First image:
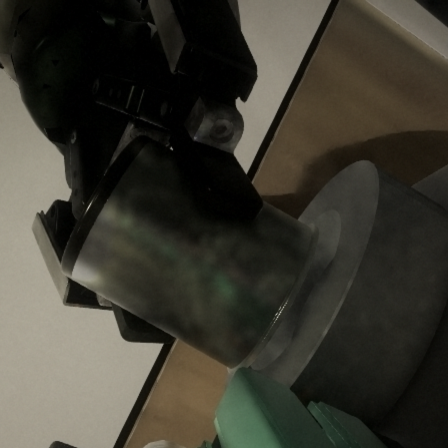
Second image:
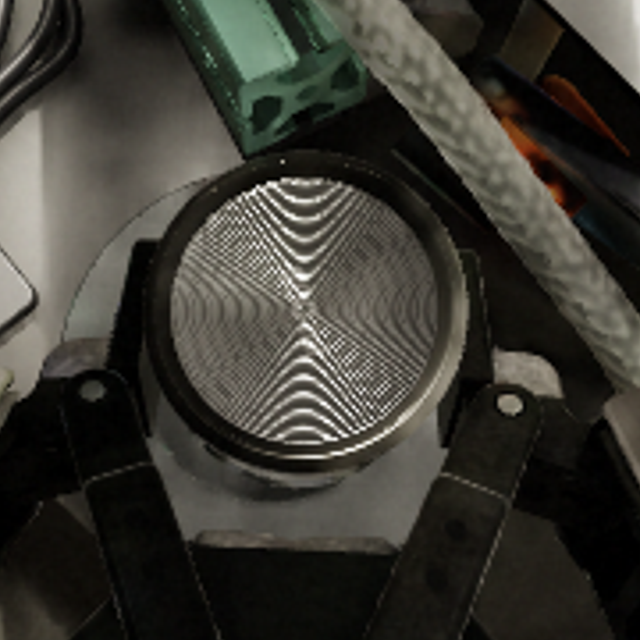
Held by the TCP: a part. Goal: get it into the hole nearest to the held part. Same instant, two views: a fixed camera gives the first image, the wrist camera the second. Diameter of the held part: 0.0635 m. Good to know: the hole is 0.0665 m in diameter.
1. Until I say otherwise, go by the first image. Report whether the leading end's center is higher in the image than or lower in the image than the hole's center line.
lower

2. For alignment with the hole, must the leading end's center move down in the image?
no

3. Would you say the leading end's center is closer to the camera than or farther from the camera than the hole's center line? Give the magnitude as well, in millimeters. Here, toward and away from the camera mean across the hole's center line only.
farther, 1.3 mm

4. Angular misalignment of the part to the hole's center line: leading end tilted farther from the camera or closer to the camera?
closer

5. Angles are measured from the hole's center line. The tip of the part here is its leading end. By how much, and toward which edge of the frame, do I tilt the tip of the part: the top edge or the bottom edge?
3° toward the top edge

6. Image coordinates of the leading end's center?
(274, 299)

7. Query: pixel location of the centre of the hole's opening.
(291, 288)

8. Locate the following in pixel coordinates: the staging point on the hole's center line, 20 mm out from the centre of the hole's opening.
(244, 263)

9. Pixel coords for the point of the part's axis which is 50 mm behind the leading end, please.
(155, 231)

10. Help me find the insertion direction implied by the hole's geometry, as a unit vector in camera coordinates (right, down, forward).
[0.85, 0.44, 0.27]

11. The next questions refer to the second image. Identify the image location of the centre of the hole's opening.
(270, 369)

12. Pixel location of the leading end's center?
(296, 358)

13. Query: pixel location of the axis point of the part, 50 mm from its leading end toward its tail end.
(300, 327)

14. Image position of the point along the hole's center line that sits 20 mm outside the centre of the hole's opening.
(269, 354)

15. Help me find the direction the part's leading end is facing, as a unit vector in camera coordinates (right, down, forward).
[0.02, 0.09, 1.00]

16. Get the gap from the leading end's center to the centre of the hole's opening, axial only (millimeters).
3.6 mm

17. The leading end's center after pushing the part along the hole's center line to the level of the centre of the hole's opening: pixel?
(296, 361)

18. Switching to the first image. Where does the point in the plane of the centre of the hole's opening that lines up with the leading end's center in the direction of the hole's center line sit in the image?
(282, 303)
